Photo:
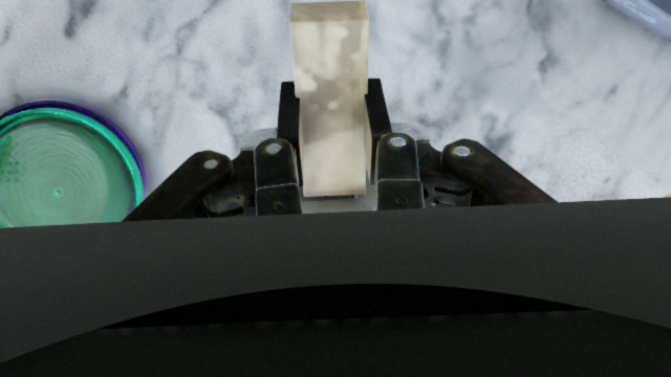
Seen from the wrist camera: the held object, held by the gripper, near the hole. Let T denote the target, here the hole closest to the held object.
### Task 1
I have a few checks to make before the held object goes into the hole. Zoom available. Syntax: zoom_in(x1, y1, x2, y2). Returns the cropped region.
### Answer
zoom_in(200, 0, 520, 320)
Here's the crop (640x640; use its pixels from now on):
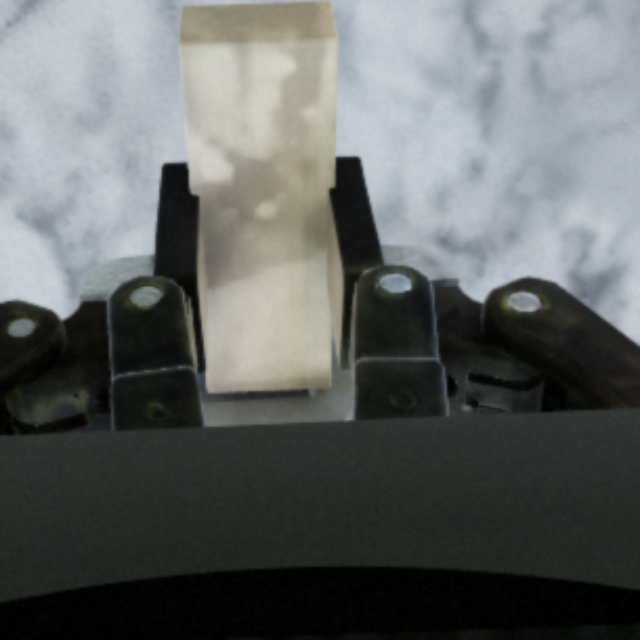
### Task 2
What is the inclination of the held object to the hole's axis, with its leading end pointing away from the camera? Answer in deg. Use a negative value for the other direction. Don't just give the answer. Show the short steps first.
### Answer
Leading end at [267, 368]
50 mm back along its center line: [261, 158]
If it were straight, that would be at [262, 170]
The difference has a component of 12.7 px farther from the camera
At about 3.32 px/mm, that's 12.7 / 3.32 = 3.8 mm
Its tail end leans asin(3.8 / 50) = 4° that way, so its leading end points closer to the camera
Answer: -4
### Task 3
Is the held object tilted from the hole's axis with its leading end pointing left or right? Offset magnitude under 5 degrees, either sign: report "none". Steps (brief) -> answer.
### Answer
Leading end at [267, 368]
50 mm back along its center line: [261, 158]
If it were straight, that would be at [262, 170]
The difference has a component of 0.2 px left
At about 5.68 px/mm, that's 0.2 / 5.68 = 0.0 mm
Its tail end leans asin(0.0 / 50) = 0° that way
Answer: none
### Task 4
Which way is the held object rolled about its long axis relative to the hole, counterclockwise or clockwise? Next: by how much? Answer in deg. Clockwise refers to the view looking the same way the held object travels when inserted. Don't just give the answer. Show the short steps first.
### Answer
Across its leading end, its midline runs from [207, 370] to [328, 365]
Matched to the hole, that would run from [207, 371] to [328, 364]
So it's rolled about 2° clockwise
Answer: 2 degrees clockwise
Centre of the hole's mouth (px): [248, 371]
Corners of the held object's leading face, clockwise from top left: [207, 347], [325, 343], [331, 389], [207, 394]
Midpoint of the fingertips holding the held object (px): [261, 203]
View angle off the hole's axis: 44 degrees
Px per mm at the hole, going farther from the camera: 3.4
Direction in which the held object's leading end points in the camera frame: [0.02, 0.74, 0.67]
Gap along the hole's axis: 1.2 mm
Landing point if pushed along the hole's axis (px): [268, 372]
